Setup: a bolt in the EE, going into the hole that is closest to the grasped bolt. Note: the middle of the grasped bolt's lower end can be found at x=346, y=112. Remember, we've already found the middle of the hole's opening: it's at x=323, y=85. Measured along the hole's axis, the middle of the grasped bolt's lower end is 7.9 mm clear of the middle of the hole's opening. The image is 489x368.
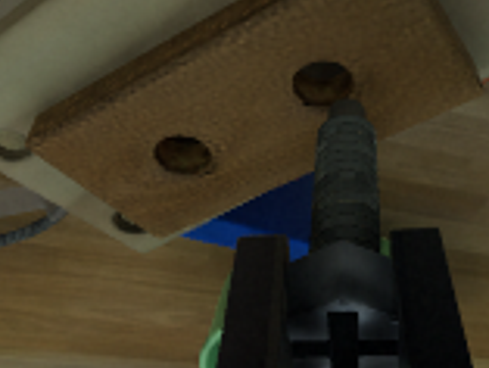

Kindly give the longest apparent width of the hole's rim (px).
61 px
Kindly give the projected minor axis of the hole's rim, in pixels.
46 px
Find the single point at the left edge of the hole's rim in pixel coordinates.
x=292, y=87
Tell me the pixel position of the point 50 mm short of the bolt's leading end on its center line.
x=344, y=340
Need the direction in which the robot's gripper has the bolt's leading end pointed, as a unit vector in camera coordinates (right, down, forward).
[-0.01, -0.63, 0.78]
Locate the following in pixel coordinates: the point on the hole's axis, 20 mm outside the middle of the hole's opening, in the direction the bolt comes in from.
x=326, y=159
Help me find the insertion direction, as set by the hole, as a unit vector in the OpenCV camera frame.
[-0.07, -0.71, 0.70]
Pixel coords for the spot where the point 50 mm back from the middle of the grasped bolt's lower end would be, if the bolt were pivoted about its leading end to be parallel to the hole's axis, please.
x=366, y=361
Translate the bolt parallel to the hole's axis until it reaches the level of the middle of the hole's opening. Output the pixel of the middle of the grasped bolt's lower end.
x=344, y=85
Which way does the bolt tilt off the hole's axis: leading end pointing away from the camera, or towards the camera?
Away
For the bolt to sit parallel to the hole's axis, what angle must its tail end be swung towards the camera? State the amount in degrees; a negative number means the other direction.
-7
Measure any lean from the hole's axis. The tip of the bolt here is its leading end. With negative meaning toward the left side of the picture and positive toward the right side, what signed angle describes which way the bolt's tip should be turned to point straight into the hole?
-3°
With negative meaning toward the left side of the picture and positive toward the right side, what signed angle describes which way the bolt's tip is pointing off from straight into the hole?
+3°
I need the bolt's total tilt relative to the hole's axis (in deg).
7°
